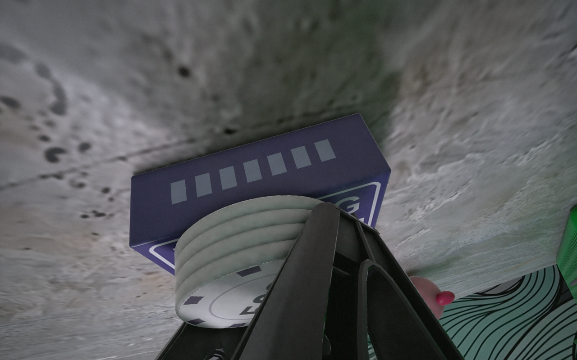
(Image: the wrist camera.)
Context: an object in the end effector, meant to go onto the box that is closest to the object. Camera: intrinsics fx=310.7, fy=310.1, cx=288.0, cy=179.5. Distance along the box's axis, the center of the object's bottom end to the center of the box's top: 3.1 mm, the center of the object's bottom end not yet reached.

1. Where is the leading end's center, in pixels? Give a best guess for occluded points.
(262, 243)

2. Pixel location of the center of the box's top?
(287, 268)

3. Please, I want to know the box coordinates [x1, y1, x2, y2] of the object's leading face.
[174, 193, 340, 278]

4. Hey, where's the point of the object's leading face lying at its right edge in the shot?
(340, 223)

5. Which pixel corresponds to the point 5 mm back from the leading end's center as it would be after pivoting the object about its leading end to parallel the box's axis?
(266, 262)

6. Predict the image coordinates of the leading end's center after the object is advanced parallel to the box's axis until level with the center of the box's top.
(259, 232)

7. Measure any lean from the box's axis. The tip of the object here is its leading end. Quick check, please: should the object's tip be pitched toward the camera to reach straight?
Yes

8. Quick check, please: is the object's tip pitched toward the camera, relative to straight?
No

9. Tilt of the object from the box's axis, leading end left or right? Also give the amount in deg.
1 degree right

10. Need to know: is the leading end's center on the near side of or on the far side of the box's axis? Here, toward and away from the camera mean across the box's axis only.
Near side

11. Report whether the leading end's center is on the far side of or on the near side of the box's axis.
Near side
